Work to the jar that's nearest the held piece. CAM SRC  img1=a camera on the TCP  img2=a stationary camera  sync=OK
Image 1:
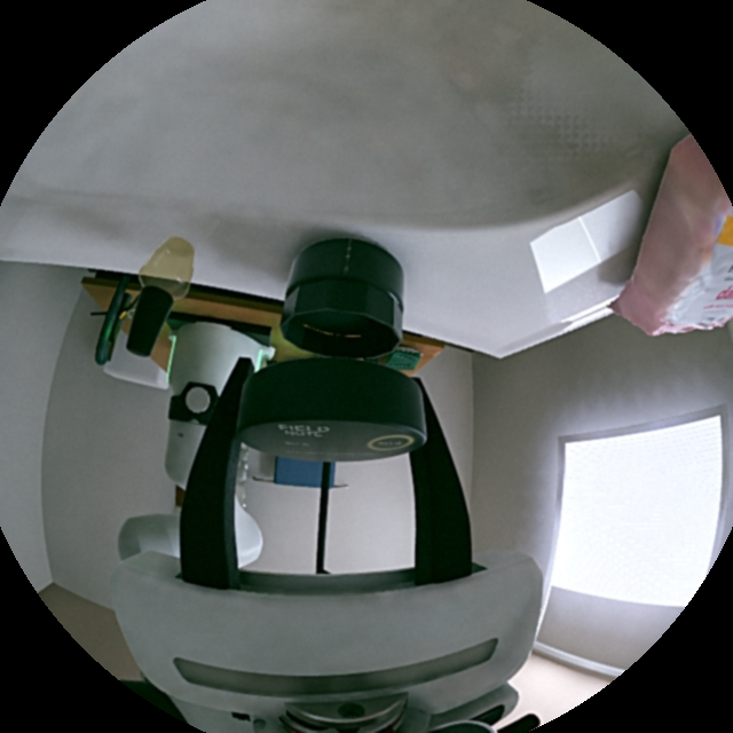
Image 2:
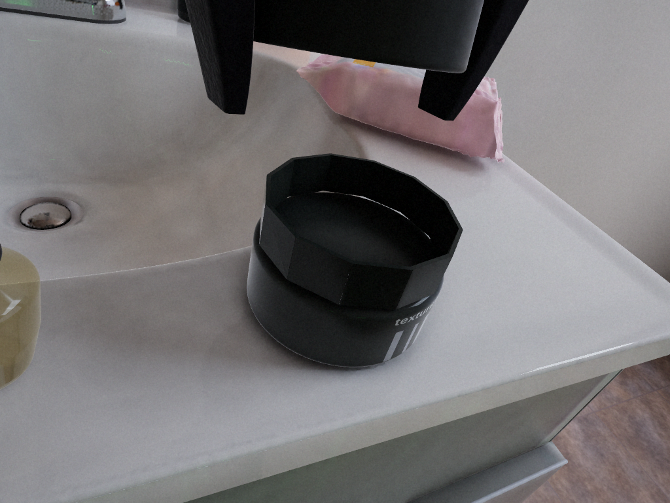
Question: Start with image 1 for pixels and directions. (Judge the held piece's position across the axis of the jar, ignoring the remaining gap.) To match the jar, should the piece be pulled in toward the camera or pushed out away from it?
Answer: Pushed out
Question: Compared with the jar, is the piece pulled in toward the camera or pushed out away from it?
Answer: Pulled in
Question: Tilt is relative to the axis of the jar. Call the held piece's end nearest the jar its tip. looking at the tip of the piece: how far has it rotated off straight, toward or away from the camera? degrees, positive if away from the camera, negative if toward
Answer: +12°
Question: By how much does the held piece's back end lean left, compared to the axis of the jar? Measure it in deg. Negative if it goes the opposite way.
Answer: -4
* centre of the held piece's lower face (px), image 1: (331, 401)
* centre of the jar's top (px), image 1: (339, 339)
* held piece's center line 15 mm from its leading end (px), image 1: (331, 436)
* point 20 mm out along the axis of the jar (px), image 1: (335, 375)
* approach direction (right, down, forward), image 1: [0.07, -0.95, 0.30]
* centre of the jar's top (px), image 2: (364, 201)
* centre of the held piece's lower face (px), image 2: (344, 53)
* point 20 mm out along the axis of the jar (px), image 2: (382, 145)
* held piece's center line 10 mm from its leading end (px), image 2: (349, 16)
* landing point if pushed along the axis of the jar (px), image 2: (319, 164)
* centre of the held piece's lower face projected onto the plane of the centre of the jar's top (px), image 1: (341, 318)
